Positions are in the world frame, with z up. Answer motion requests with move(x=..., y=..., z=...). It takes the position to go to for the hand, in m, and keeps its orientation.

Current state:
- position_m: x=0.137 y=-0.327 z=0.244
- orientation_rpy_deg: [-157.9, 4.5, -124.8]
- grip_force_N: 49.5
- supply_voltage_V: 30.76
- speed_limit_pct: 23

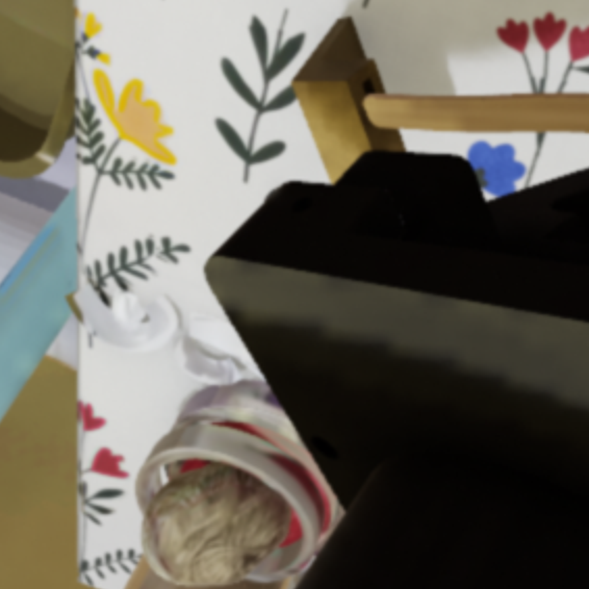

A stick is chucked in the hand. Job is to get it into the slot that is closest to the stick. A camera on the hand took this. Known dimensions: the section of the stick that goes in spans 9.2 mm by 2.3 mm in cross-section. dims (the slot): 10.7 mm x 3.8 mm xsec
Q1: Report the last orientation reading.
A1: [-157.9, 4.5, -124.8]
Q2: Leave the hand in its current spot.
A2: move(x=0.137, y=-0.327, z=0.244)
